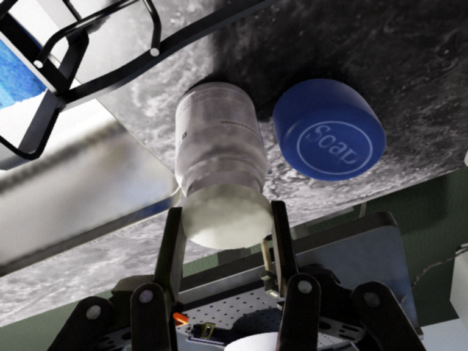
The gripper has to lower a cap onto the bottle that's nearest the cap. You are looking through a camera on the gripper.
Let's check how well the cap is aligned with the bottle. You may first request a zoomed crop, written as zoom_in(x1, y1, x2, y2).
zoom_in(160, 140, 310, 290)
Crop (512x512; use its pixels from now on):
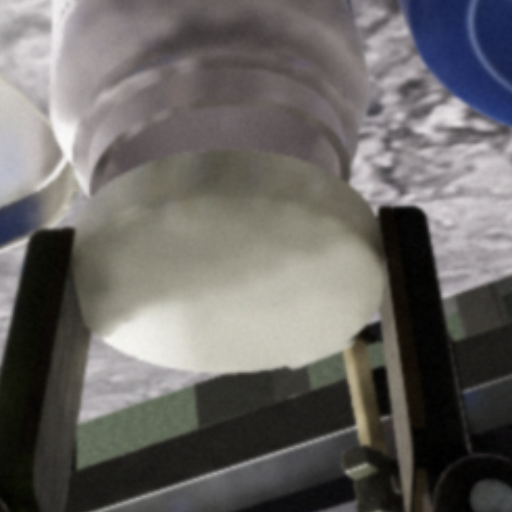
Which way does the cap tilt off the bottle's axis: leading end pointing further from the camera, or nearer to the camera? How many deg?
Further, 1 deg
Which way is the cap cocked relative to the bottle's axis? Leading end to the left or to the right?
Right
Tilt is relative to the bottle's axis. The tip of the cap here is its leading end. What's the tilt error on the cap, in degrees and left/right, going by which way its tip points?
5° right
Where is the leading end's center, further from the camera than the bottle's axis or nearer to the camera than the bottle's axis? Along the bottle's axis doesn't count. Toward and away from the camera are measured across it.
Further
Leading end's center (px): [227, 249]
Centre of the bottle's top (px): [221, 187]
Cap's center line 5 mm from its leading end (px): [227, 278]
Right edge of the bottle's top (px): [352, 173]
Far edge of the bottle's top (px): [230, 262]
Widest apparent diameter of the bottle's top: 264 px
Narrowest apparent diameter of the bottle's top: 163 px
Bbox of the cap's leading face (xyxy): [71, 148, 381, 331]
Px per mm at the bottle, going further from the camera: 4.4
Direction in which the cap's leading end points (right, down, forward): [-0.02, -0.74, 0.68]
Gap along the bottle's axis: 0.0074 m
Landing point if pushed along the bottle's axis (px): [222, 207]
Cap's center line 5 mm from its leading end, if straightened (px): [230, 278]
